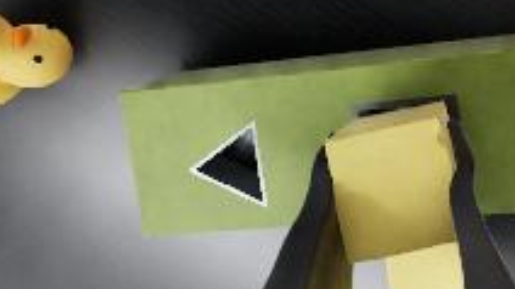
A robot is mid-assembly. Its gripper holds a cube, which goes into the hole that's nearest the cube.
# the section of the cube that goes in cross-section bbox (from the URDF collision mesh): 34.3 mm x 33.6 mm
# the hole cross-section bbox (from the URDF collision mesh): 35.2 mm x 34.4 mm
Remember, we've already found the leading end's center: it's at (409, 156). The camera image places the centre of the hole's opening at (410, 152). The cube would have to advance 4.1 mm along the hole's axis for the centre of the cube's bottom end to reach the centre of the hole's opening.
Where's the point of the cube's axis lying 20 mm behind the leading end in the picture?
(402, 173)

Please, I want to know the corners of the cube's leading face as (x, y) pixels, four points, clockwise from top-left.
(354, 119), (446, 99), (467, 194), (373, 212)

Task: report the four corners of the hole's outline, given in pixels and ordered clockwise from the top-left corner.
(357, 110), (453, 101), (464, 193), (370, 200)

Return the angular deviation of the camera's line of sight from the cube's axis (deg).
16°

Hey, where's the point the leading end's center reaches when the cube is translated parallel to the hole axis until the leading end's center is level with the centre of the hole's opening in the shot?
(411, 151)

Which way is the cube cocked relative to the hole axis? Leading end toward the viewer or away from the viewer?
away

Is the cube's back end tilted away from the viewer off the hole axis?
no

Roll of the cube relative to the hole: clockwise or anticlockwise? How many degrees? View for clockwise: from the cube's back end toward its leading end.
anticlockwise, 6°

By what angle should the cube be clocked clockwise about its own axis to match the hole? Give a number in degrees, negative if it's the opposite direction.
6

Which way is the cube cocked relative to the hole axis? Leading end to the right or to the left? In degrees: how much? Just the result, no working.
right, 2°

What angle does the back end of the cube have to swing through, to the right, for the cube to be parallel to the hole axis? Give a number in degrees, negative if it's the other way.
2
